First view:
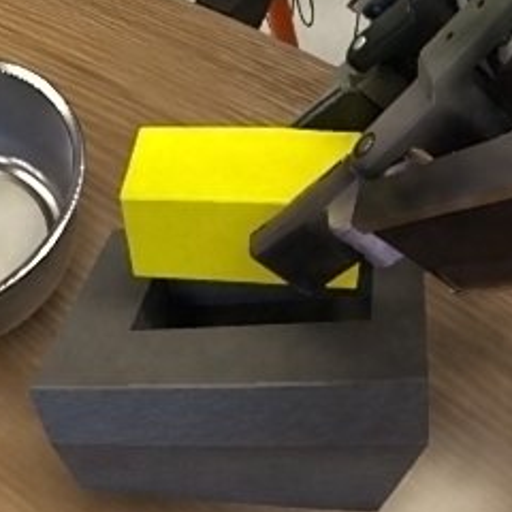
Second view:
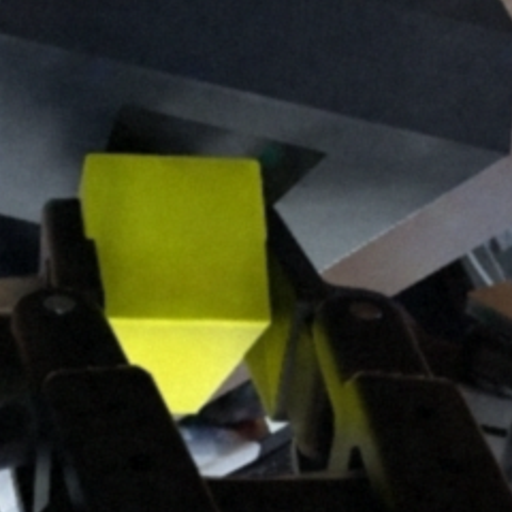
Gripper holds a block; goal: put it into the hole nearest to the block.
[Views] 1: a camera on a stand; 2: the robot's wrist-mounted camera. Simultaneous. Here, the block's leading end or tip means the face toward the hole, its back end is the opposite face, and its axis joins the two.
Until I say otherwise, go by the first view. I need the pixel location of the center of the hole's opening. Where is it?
[255, 286]
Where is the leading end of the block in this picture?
[249, 245]
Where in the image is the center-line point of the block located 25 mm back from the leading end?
[245, 174]
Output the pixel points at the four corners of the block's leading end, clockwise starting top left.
[153, 205], [356, 214], [356, 291], [134, 277]
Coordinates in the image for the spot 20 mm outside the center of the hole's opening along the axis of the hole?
[242, 224]
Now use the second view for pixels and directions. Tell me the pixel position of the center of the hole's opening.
[186, 185]
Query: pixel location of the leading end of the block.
[146, 227]
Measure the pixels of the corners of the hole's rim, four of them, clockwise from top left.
[121, 103], [329, 152], [232, 244], [83, 209]
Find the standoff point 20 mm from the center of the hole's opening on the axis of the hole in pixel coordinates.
[166, 283]
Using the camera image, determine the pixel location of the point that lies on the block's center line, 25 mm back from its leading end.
[151, 352]
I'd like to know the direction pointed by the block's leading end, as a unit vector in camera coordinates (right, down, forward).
[0.00, -0.90, 0.43]
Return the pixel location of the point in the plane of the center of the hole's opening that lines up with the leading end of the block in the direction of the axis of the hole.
[156, 180]
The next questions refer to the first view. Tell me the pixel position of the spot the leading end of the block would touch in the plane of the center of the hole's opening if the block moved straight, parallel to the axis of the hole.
[255, 275]
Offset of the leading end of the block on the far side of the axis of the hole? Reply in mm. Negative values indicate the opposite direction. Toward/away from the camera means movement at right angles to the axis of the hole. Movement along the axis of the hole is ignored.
5.9
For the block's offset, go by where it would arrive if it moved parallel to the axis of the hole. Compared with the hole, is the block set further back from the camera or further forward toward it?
Further back
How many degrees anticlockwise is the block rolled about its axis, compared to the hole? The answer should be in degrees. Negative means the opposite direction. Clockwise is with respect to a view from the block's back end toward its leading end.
1
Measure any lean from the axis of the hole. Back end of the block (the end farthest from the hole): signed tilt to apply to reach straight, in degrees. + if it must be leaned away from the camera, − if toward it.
14°
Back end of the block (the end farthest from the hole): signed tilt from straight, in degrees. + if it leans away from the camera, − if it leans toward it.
-14°
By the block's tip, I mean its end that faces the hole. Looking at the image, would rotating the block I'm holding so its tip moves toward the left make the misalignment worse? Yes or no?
Yes
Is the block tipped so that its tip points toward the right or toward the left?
Its tip points toward the left.
